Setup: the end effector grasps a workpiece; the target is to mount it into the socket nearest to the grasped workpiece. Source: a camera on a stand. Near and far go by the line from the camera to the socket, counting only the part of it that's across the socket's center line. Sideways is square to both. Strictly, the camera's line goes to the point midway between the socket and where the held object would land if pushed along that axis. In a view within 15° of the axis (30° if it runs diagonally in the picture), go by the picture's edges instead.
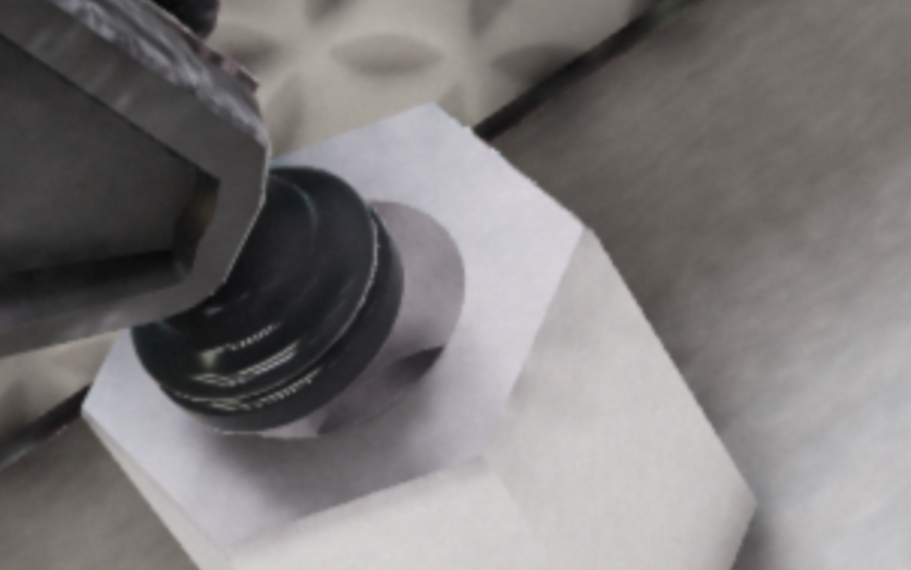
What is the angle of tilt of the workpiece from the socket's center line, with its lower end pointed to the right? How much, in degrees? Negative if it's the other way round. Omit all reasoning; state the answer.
4

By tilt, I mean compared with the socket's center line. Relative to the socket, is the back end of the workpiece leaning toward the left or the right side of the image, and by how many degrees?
Toward the left side, 4 degrees

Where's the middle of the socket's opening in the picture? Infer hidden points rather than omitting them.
(330, 317)

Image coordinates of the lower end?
(287, 321)

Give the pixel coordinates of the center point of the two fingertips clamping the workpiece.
(223, 7)

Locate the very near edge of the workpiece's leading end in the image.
(341, 401)

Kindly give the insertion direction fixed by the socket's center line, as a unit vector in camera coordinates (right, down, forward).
[0.35, 0.62, 0.71]

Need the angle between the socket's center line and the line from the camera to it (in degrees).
45

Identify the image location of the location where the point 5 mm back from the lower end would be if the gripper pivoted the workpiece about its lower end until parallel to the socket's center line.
(251, 270)

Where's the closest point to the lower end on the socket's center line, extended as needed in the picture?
(319, 301)

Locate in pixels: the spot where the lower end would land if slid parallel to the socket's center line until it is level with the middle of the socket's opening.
(298, 337)
